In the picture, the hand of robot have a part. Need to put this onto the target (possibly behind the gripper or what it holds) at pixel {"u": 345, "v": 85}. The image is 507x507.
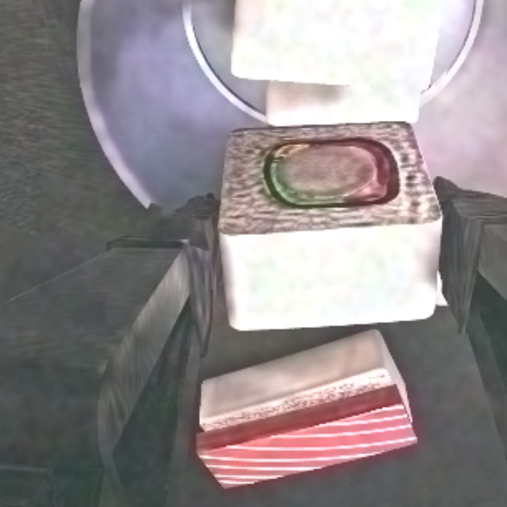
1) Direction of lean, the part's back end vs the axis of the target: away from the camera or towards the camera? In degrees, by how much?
1 deg towards
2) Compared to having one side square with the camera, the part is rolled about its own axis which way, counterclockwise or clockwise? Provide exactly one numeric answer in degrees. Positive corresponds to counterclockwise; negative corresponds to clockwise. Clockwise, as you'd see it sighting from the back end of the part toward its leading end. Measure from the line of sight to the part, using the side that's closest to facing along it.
-5
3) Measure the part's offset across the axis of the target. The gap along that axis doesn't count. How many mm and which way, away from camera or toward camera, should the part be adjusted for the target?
5 mm toward the camera.
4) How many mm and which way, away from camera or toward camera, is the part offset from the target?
5 mm away from the camera.
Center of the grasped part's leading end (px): (320, 167)
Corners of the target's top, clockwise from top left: (267, 45), (423, 42), (418, 123), (269, 127)
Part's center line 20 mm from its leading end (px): (328, 222)
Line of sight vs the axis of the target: 26 deg
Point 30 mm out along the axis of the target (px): (359, 150)
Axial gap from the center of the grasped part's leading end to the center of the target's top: 25 mm
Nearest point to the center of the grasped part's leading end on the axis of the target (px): (357, 139)
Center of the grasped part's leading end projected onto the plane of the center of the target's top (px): (313, 111)
